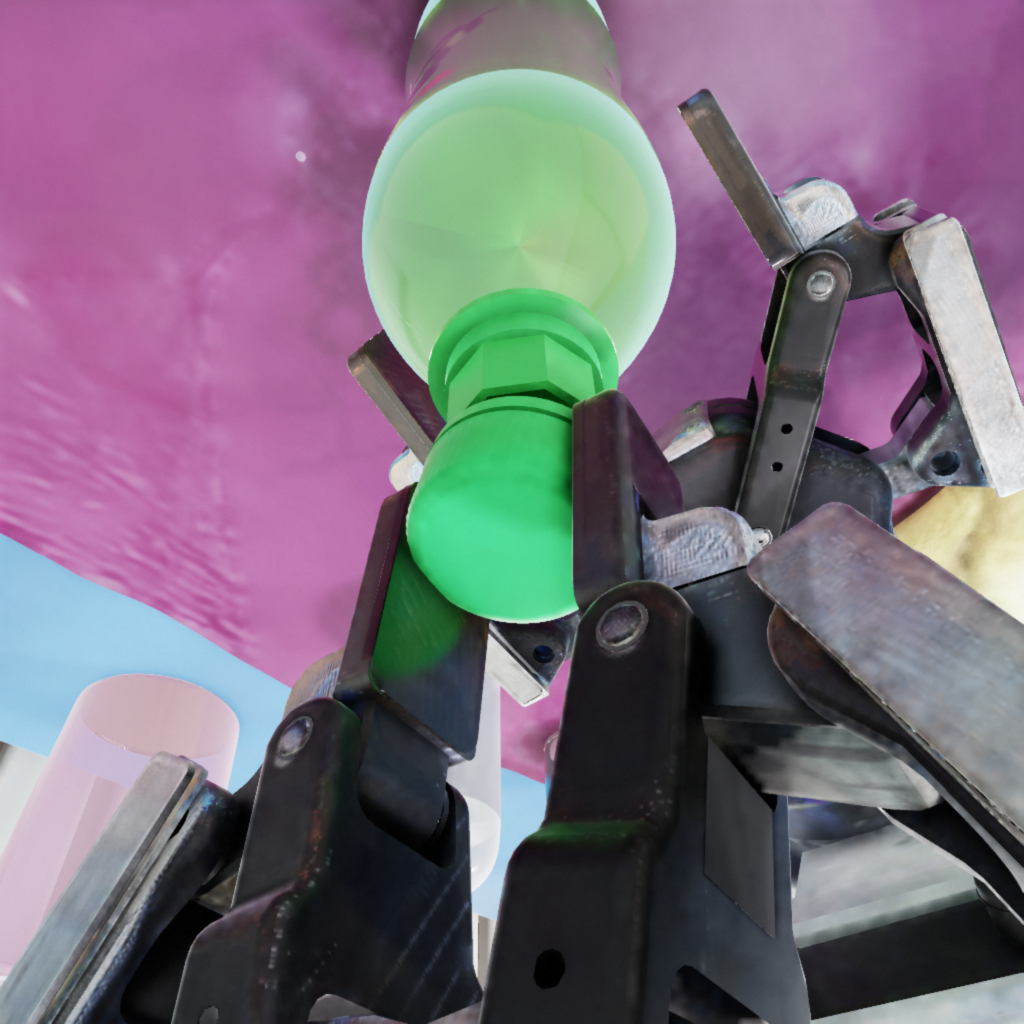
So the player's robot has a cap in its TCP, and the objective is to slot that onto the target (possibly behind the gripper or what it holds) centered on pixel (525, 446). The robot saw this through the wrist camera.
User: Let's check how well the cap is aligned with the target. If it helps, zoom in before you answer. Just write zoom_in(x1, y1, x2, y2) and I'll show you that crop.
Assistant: zoom_in(380, 330, 650, 600)
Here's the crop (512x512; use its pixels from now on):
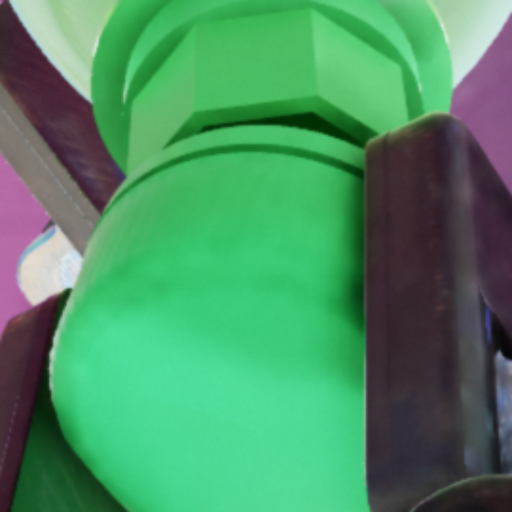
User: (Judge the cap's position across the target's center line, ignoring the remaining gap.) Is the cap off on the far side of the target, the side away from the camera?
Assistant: Yes
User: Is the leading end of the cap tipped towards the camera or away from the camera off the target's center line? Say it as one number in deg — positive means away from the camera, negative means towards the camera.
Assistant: 6
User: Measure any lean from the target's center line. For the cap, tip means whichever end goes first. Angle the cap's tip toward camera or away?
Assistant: toward
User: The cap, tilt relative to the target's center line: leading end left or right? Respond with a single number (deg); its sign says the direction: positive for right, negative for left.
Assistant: 9
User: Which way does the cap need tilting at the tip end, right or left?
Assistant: Left
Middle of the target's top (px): (276, 220)
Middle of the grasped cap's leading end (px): (274, 288)
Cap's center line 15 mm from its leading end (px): (246, 410)
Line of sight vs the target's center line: 39°
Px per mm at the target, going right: 12.5
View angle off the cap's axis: 37°
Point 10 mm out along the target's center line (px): (279, 304)
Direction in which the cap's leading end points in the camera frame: [0.15, -0.61, 0.78]
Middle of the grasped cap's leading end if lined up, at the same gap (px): (278, 263)
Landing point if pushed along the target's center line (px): (273, 245)
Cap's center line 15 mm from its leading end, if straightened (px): (279, 427)
